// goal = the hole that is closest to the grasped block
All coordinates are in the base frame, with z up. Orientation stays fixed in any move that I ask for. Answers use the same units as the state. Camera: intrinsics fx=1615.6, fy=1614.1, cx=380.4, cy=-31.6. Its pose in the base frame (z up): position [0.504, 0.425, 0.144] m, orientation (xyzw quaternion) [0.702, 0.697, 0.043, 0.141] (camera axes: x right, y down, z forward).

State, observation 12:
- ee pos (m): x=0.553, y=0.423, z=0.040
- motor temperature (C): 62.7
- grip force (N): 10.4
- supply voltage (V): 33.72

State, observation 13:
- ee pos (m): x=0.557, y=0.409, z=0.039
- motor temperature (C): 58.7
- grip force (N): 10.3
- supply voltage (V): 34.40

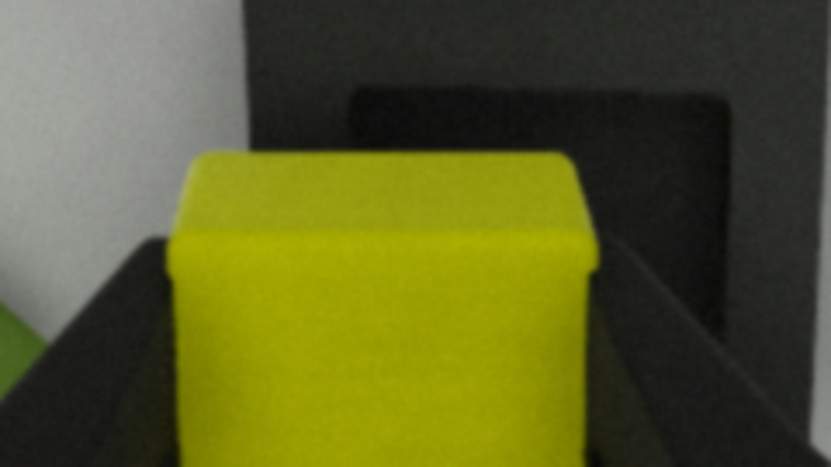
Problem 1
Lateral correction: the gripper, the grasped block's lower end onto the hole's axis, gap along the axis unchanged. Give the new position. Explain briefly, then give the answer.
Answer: Now at x=0.557, y=0.409, z=0.039
Move by x=0.000, y=0.011, z=0.000
x: 0.557 + 0.000 = 0.557
y: 0.409 + 0.011 = 0.420
z: 0.039 + 0.000 = 0.039
=> x=0.557, y=0.420, z=0.039
